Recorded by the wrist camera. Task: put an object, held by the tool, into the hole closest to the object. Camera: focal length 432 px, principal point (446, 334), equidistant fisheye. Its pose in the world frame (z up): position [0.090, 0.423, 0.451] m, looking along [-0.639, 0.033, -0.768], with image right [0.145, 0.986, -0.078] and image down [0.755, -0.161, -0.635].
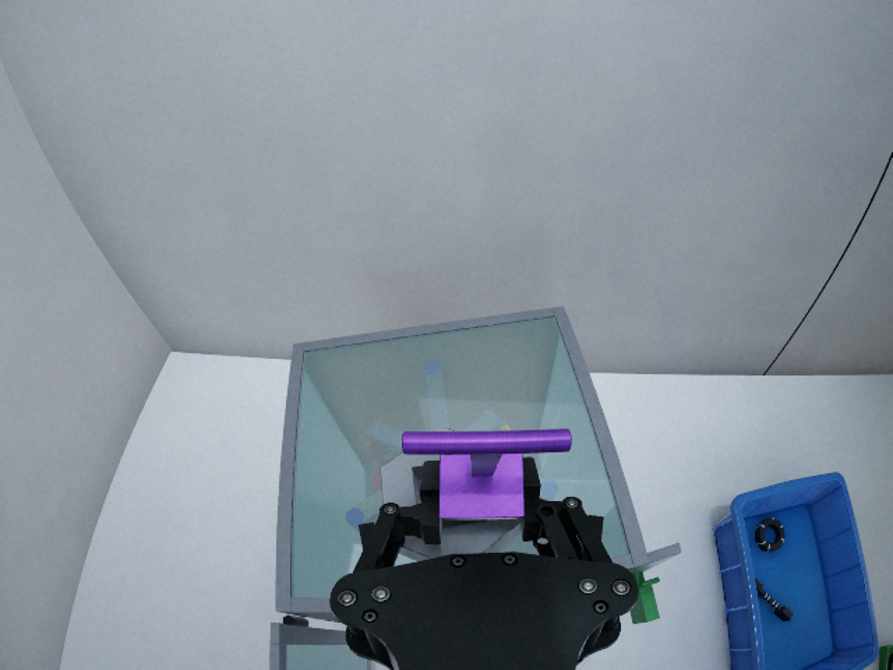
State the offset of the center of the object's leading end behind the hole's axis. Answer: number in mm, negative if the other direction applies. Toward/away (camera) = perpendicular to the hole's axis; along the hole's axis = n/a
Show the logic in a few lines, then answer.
Leading end at (479, 485), hole at (449, 493)
Gap along the axis ≈ 11.4 mm
Pushed straight in, it lands at (479, 493)
Its miss has a component of 4.3 px toward the viewer
Scale that way ≈ 2.04 px/mm
Offset = 4.3 / 2.04 = 2.1 mm
Final answer: -2.1
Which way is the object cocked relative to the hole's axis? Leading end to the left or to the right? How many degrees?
0°
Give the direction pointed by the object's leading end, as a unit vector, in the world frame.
[-0.25, 0.01, -0.97]
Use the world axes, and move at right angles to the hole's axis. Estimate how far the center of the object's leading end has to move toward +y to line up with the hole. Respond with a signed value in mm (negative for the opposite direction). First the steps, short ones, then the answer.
Move to the right ≈ -13.5 mm, along [0.04, 1.00, 0.00]
Move away from the viewer ≈ 2.1 mm, along [-1.00, 0.04, 0.00]
y: -13.5 × 1.0 + 2.1 × 0.04 = -13.4 mm
Final answer: -13.4
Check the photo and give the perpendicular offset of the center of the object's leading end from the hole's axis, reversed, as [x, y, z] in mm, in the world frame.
[-2.7, -13.4, 0.0]
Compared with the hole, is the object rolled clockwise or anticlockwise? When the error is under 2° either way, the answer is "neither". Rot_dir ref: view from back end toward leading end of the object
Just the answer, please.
clockwise
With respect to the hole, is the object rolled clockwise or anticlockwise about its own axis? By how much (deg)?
9° clockwise
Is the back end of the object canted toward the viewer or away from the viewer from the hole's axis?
toward
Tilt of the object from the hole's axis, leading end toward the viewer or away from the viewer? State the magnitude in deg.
14° away
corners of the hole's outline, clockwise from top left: (411, 467), (478, 456), (490, 520), (419, 531)
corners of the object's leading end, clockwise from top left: (444, 452), (513, 451), (514, 518), (444, 519)
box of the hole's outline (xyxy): [411, 456, 490, 531]
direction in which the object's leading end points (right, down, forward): [0.05, 0.43, 0.90]
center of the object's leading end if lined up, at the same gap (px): (447, 485)
